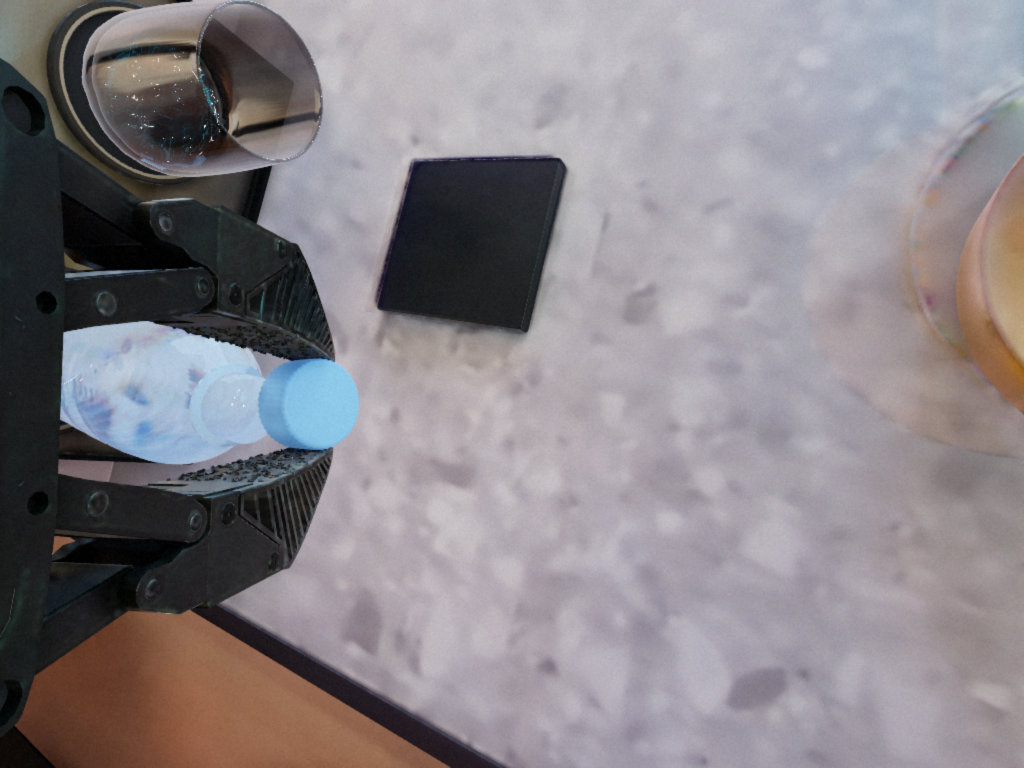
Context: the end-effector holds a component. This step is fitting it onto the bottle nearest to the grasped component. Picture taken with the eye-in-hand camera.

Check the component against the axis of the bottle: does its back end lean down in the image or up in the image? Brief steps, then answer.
Leading end at (299, 404)
10 mm back along its center line: (317, 404)
If it were straight, that would be at (319, 409)
The difference has a component of 4.5 px up in the image
At about 3.01 px/mm, that's 4.5 / 3.01 = 1.5 mm
Its back end leans asin(1.5 / 10) = 9° that way, so its leading end points down in the image
Answer: up
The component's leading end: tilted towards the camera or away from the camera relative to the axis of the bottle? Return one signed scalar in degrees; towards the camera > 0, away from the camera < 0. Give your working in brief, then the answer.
Leading end at (299, 404)
10 mm back along its center line: (317, 404)
If it were straight, that would be at (319, 409)
The difference has a component of 3.5 px towards the camera
At about 2.27 px/mm, that's 3.5 / 2.27 = 1.5 mm
Its back end leans asin(1.5 / 10) = 9° that way, so its leading end points away from the camera
Answer: -9
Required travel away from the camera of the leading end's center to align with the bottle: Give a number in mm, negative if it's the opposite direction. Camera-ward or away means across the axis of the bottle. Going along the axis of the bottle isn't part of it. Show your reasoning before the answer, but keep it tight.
Leading end at (299, 404), bottle at (250, 410)
Gap along the axis ≈ 25.5 mm
Pushed straight on, it lands at (251, 391)
Its miss has a component of 5.4 px towards the camera
Scale that way ≈ 2.35 px/mm
Offset = 5.4 / 2.35 = 2.3 mm
Answer: 2.3
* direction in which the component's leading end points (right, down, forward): [-0.82, 0.02, 0.57]
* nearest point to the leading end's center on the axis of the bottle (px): (298, 424)
